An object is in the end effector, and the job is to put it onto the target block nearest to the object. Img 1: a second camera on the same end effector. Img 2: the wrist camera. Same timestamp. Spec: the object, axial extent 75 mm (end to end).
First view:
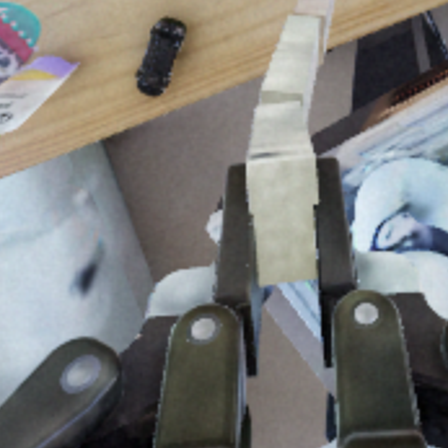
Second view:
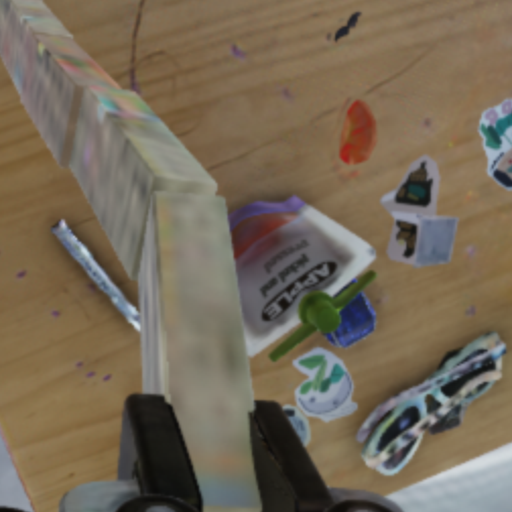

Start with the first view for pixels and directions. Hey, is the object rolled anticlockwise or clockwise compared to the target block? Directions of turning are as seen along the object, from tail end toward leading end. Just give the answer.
anticlockwise

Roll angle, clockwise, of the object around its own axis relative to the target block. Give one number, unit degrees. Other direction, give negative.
-8.3

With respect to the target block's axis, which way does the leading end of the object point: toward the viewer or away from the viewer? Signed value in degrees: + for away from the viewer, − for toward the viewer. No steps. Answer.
20.4

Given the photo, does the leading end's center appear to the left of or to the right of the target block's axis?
right

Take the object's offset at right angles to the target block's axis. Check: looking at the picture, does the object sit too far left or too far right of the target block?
Too far right
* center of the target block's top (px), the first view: x=280, y=125
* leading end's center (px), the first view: x=280, y=141
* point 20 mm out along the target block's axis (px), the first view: x=271, y=158
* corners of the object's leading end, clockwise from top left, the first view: x=255, y=105, x=299, y=100, x=306, y=177, x=261, y=183
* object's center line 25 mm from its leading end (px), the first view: x=282, y=161
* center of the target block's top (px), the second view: x=174, y=233
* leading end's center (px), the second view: x=179, y=238
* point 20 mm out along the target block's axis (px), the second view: x=201, y=271
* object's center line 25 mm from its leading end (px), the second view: x=187, y=324
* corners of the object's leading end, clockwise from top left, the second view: x=151, y=189, x=225, y=195, x=205, y=284, x=137, y=279
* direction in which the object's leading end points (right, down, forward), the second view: [0.04, -0.73, 0.69]
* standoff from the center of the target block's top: 0.0073 m
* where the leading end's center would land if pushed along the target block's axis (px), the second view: x=170, y=225
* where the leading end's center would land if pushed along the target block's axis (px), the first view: x=283, y=129

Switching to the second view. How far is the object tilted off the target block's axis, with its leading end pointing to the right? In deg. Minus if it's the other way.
11.1
